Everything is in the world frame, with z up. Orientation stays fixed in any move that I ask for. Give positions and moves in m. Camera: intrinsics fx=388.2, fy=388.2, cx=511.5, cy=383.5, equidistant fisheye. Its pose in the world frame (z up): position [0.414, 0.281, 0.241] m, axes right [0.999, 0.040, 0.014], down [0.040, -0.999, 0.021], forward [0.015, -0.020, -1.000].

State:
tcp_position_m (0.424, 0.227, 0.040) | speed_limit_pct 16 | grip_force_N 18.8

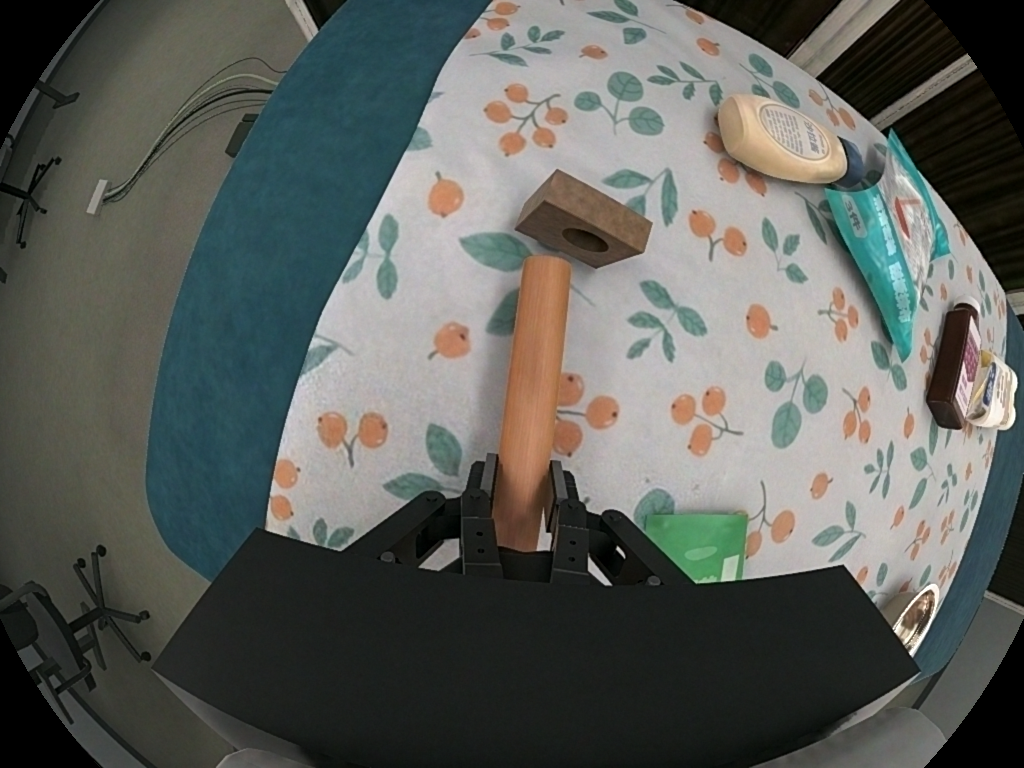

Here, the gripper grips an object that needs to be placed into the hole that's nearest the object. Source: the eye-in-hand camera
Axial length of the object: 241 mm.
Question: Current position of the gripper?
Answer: (0.424, 0.227, 0.040)
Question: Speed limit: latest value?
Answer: 16%
